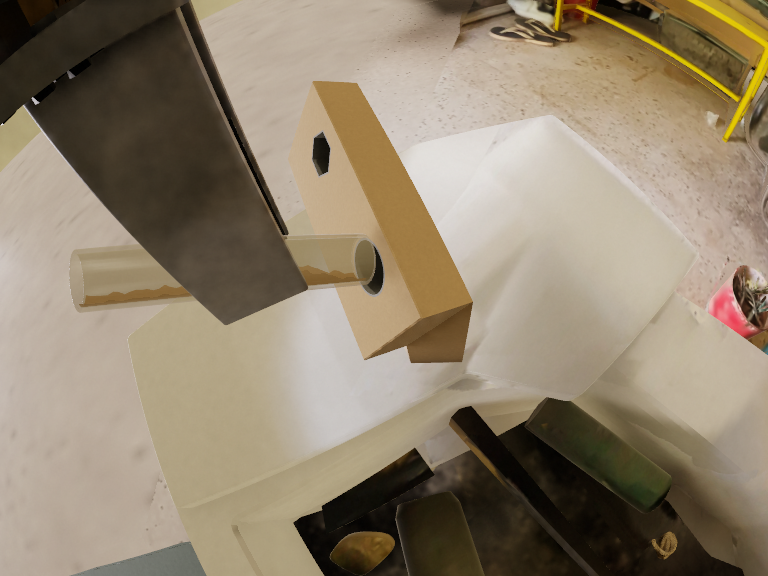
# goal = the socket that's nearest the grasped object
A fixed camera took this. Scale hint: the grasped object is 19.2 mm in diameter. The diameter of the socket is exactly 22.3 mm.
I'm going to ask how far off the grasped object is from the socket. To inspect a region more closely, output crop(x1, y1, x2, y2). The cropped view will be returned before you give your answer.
crop(270, 190, 430, 350)
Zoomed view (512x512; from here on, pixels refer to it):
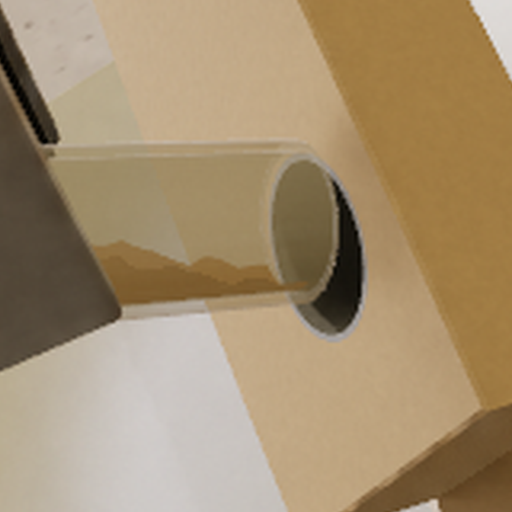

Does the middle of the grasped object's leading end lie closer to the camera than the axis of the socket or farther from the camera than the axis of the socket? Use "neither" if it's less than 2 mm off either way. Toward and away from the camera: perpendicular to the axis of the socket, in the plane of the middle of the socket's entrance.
closer

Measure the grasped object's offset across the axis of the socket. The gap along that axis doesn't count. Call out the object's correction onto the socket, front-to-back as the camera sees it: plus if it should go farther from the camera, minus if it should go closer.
+9 mm
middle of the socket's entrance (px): [315, 248]
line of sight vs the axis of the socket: 61°

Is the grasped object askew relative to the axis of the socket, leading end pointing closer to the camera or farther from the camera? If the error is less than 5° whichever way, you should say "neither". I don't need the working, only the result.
neither

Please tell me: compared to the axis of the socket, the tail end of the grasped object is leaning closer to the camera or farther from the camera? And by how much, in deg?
closer, 1°

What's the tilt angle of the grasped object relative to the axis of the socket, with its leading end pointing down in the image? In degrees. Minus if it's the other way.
7
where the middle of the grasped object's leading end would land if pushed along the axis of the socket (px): [344, 212]
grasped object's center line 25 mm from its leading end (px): [93, 233]
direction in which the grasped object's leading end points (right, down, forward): [0.85, -0.09, 0.53]
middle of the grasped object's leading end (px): [297, 221]
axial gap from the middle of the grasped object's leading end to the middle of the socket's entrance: 6 mm
